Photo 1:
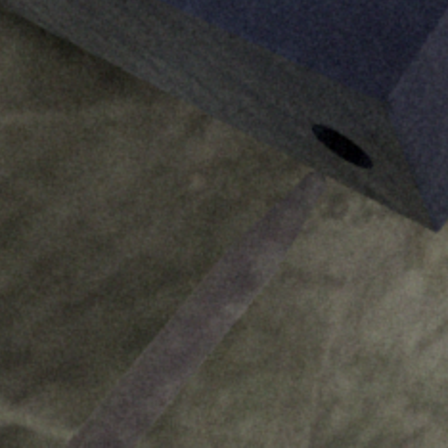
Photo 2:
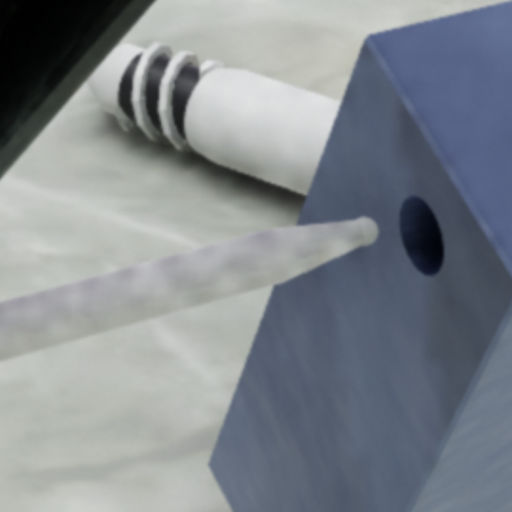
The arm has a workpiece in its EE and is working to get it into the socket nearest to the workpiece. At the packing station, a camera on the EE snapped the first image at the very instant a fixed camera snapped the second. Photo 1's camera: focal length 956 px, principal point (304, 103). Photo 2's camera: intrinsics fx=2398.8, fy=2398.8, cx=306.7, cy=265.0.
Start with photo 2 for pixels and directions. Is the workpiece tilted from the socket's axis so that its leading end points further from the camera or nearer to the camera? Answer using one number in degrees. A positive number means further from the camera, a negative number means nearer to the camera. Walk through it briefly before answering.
Leading end at (376, 227)
30 mm back along its center line: (69, 312)
If it were straight, that would be at (78, 311)
The difference has a component of 10.2 px further from the camera
At about 3.97 px/mm, that's 10.2 / 3.97 = 2.6 mm
Its rear end leans asin(2.6 / 30) = 5° that way, so its leading end points nearer to the camera
So: -5
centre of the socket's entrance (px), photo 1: (342, 146)
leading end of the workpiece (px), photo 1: (322, 174)
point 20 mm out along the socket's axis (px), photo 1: (232, 307)
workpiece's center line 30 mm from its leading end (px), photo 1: (123, 417)
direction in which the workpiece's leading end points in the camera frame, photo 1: [0.62, -0.73, 0.29]
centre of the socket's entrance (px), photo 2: (421, 235)
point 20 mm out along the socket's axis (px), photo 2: (230, 290)
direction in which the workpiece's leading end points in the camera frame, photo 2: [0.90, -0.25, 0.35]
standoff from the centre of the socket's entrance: 4.1 mm
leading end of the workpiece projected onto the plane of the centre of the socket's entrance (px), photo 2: (415, 217)
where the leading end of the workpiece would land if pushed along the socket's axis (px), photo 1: (344, 142)
